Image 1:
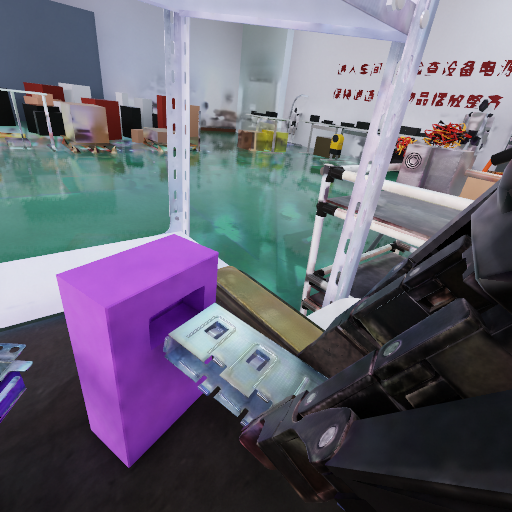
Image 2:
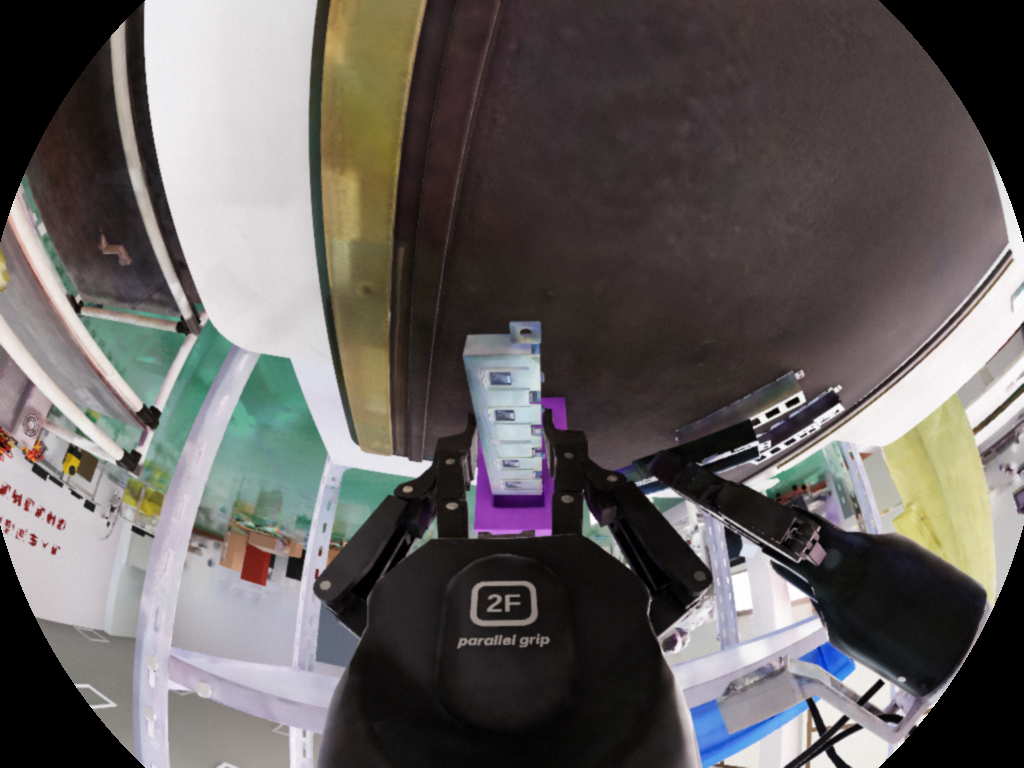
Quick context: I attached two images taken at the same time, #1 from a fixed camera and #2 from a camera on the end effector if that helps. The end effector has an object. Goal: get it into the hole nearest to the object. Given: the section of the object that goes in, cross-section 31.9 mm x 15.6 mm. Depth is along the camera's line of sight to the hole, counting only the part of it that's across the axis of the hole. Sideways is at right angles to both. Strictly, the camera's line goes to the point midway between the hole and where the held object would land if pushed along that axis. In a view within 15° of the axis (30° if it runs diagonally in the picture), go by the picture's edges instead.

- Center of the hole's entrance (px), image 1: (179, 315)
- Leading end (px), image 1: (188, 326)
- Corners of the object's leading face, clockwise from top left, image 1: (165, 332), (213, 300), (207, 321), (161, 355)
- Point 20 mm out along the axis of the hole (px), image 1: (211, 334)
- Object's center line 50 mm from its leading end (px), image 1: (274, 394)
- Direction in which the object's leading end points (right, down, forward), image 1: [-0.80, -0.49, 0.35]
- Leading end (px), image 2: (517, 486)
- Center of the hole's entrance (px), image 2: (518, 494)
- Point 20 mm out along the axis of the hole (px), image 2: (517, 483)
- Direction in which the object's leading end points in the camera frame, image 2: [0.05, 0.74, 0.68]
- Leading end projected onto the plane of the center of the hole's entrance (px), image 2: (518, 489)
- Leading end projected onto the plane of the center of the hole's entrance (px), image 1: (179, 320)

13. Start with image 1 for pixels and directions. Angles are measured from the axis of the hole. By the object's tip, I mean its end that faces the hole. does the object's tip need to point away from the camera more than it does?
yes

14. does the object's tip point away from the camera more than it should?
no

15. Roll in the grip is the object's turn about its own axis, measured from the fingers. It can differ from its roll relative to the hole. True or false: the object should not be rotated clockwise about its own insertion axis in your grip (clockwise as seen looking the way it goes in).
True

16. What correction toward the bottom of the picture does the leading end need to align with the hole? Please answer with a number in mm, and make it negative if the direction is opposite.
-2.1

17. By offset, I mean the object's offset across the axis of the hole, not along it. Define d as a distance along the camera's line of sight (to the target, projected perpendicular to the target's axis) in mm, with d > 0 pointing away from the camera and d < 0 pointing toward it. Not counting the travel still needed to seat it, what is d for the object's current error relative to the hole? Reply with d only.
2.8

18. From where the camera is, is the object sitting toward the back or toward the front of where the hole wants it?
back

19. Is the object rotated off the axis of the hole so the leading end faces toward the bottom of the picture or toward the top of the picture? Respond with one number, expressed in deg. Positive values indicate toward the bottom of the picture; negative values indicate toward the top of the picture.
-7

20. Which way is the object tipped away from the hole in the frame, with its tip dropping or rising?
rising

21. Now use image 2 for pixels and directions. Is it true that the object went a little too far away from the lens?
Yes

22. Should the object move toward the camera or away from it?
toward
